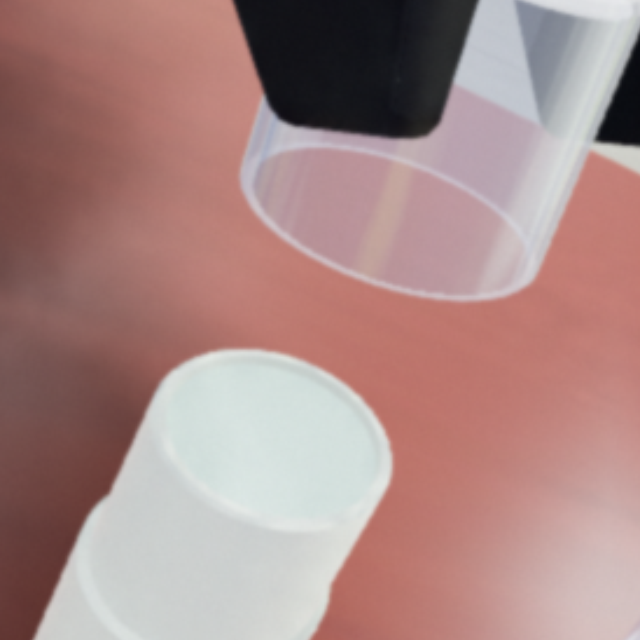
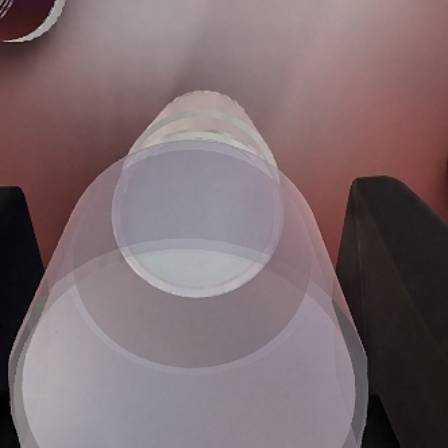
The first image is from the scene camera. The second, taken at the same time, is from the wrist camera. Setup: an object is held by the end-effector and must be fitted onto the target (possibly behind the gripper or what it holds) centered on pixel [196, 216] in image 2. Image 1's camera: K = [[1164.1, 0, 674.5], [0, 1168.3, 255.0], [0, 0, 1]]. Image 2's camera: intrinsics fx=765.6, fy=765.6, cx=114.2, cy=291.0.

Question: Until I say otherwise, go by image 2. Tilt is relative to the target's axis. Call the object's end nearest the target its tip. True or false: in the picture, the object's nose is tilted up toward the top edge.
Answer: True

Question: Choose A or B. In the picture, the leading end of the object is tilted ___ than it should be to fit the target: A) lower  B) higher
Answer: B
